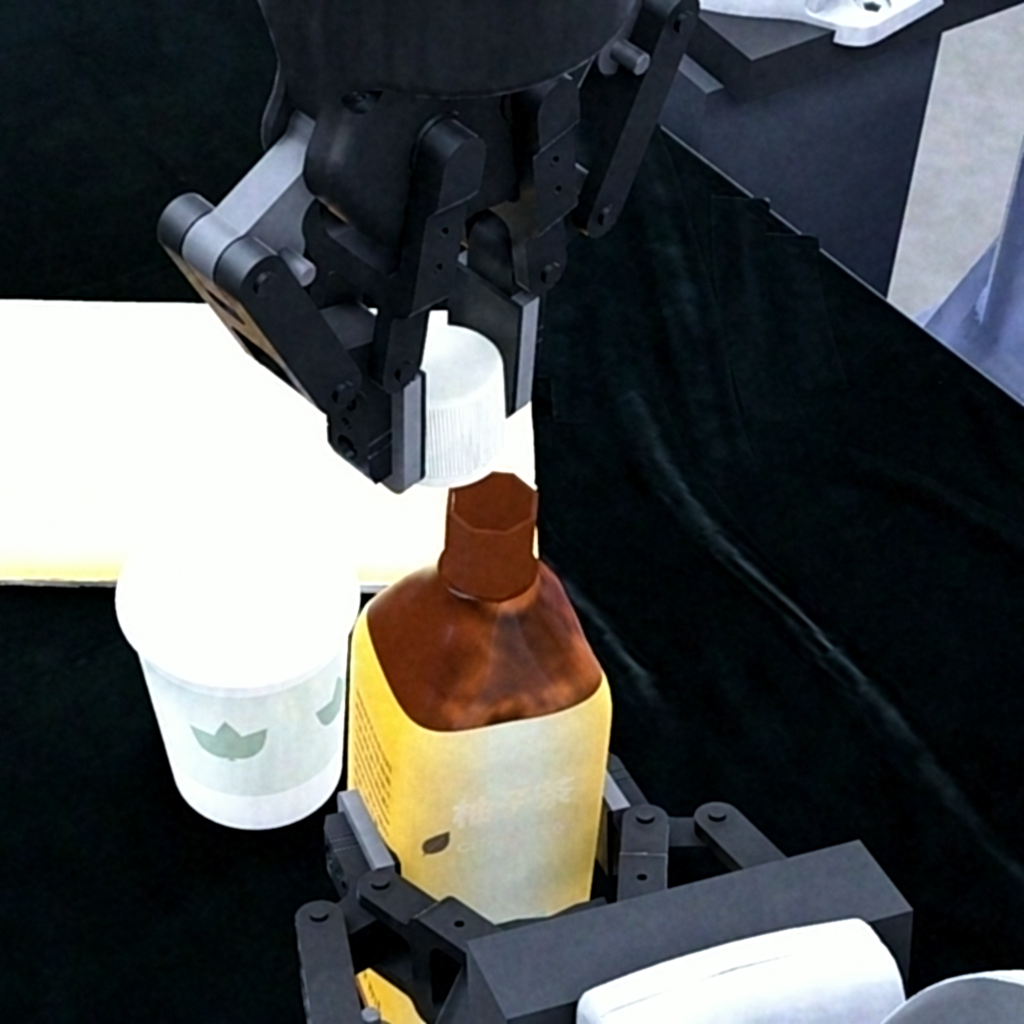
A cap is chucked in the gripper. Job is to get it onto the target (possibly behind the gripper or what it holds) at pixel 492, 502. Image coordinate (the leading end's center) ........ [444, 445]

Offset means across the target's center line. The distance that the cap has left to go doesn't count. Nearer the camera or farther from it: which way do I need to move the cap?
Farther from it.
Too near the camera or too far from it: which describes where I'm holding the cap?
Too near the camera.
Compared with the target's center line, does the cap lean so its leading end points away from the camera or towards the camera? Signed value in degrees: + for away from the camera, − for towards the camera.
0
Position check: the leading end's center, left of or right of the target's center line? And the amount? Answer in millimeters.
12.1 mm left
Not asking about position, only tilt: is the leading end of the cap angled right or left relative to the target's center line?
Right
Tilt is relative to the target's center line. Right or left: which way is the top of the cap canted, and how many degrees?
Left, 5 degrees
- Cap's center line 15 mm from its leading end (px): [440, 397]
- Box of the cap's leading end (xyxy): [381, 404, 505, 488]
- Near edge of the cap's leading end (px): [441, 488]
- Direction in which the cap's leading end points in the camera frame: [0.03, 0.72, 0.70]
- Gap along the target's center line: 20.3 mm
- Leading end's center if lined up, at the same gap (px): [496, 440]
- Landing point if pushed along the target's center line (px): [441, 507]
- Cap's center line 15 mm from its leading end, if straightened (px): [446, 397]
